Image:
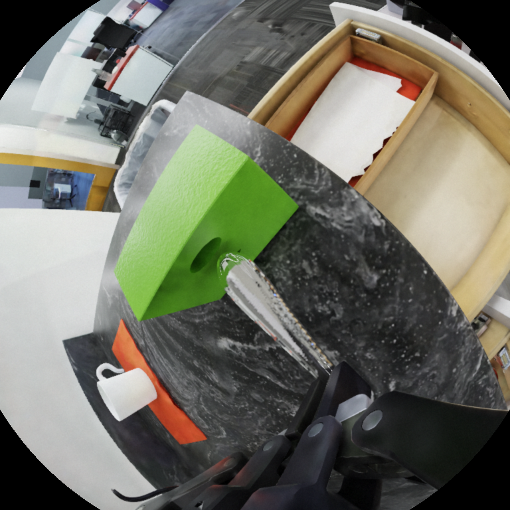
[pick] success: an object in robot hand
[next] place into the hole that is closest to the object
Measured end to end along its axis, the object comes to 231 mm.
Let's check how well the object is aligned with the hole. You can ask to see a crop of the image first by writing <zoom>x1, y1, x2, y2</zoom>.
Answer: <zoom>150, 170, 340, 360</zoom>
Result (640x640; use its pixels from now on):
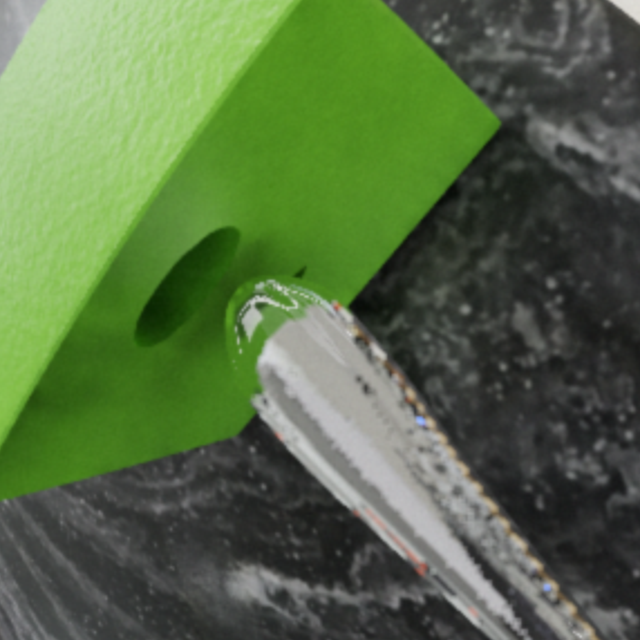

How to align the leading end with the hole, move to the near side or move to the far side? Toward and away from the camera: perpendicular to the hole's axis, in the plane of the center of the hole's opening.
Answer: near side

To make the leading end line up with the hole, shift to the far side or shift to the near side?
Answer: near side

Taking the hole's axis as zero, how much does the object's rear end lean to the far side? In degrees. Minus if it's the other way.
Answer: -1

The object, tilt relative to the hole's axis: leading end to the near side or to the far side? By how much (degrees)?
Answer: far side, 1 degree

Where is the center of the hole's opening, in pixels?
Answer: [185, 289]

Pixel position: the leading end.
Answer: [240, 290]

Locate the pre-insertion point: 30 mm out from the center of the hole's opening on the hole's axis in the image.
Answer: [316, 442]

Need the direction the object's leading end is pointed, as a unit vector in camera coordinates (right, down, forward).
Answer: [-0.66, -0.68, 0.34]

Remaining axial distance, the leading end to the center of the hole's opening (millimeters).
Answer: 3 mm

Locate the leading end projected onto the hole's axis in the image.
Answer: [196, 302]

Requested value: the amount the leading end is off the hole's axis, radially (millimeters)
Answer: 9 mm
